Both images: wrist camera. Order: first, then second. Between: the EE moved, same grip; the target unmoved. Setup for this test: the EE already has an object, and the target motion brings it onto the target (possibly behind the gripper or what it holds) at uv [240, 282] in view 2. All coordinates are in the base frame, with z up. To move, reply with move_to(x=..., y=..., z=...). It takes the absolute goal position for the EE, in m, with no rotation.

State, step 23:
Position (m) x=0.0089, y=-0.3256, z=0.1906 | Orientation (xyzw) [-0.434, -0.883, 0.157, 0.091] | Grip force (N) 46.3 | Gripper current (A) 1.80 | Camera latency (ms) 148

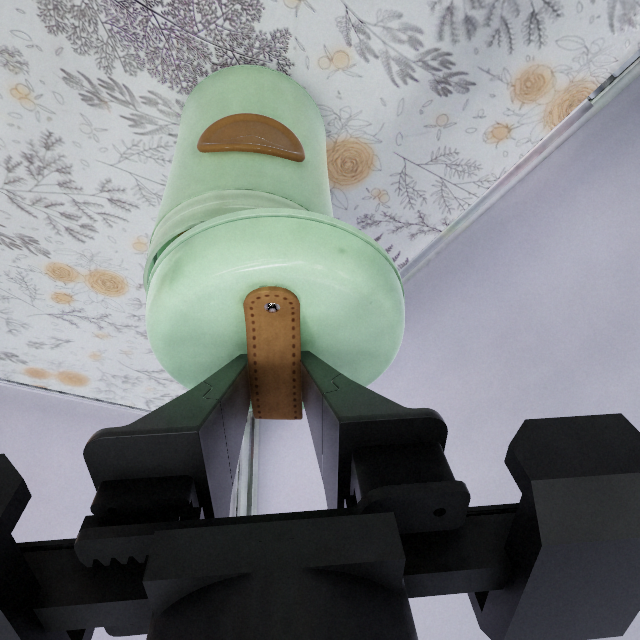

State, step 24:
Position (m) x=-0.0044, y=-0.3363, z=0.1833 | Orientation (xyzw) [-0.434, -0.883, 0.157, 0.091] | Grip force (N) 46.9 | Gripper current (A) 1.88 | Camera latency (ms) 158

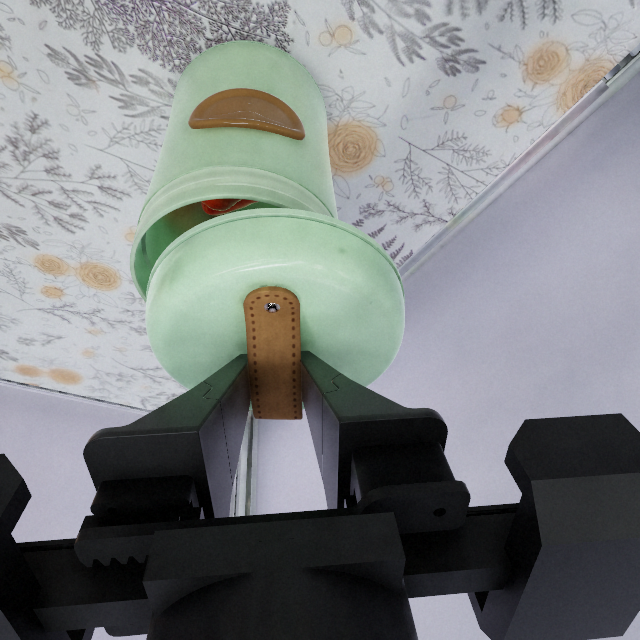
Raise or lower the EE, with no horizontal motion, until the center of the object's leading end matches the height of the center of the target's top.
move_to(x=-0.0044, y=-0.3363, z=0.1567)
